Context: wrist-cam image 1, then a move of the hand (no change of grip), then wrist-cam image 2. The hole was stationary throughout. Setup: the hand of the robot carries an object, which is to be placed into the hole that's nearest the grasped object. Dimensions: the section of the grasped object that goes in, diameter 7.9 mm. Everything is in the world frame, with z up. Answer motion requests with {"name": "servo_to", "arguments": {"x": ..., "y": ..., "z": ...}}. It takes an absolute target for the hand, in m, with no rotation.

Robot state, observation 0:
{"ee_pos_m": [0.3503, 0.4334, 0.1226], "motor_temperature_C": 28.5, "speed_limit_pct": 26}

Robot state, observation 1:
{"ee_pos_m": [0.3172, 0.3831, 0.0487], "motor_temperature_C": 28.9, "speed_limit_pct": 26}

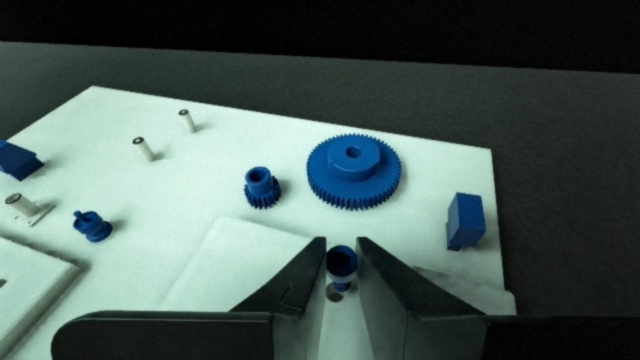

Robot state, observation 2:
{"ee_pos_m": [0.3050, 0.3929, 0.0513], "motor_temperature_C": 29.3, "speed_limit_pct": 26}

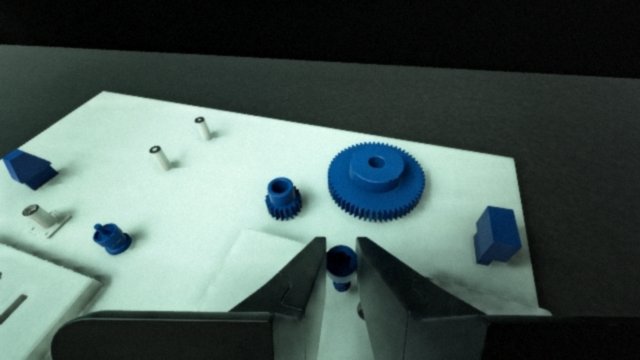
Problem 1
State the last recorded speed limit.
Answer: 26%
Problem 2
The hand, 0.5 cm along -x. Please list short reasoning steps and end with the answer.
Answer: Now at [0.3050, 0.3929, 0.0513]
Move by [-0.0050, 0.0000, 0.0000]
x: 0.3050 - 0.0050 = 0.3000
y: 0.3929 + 0.0000 = 0.3929
z: 0.0513 + 0.0000 = 0.0513
Answer: {"name": "servo_to", "arguments": {"x": 0.3000, "y": 0.3929, "z": 0.0513}}
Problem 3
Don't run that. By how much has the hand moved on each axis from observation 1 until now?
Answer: [-0.0122, 0.0098, 0.0026]
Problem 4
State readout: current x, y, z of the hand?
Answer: [0.3050, 0.3929, 0.0513]
